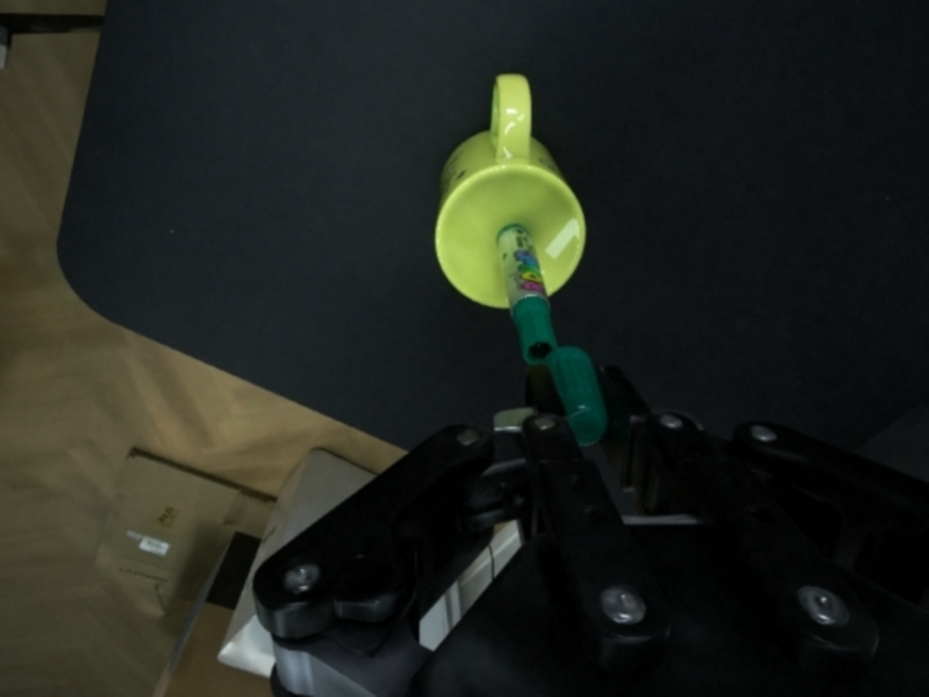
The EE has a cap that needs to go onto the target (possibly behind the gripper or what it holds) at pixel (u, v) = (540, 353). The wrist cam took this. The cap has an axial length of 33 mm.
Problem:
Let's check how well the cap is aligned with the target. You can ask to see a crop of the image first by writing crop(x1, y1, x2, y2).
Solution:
crop(490, 310, 670, 490)
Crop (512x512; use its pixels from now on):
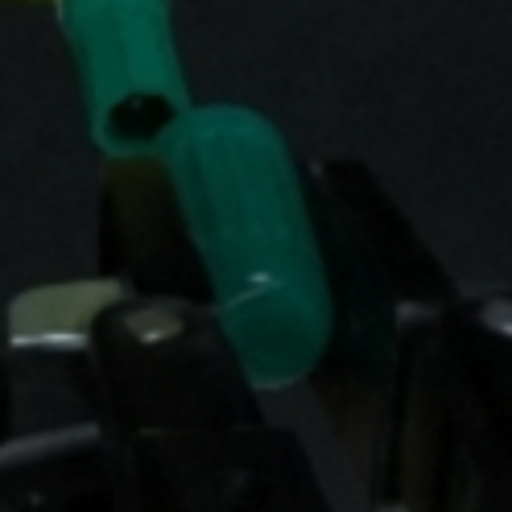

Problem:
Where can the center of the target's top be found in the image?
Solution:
[142, 125]

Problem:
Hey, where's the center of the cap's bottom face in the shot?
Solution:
[212, 169]

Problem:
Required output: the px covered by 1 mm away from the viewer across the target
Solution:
6.5

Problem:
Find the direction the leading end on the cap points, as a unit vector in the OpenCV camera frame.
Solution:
[0.02, -0.47, 0.88]

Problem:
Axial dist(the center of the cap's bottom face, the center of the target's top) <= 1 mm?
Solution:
no

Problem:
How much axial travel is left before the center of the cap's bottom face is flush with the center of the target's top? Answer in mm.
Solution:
17.1 mm

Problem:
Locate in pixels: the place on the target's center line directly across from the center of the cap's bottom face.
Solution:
[160, 203]

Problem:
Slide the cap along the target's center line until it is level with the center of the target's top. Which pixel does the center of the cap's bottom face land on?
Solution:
[190, 92]

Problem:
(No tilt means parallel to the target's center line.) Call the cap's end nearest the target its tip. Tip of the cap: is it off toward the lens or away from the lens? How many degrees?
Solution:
Away from the lens, 4°

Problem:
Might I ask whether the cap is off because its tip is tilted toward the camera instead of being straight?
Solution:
No

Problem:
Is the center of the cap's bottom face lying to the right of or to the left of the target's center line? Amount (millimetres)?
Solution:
6.9 mm right

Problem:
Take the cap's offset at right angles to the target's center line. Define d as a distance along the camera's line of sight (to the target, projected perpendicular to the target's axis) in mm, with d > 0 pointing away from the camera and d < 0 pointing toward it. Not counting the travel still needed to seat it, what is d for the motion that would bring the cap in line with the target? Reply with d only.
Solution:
3.0

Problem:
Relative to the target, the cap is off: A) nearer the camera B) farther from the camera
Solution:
A
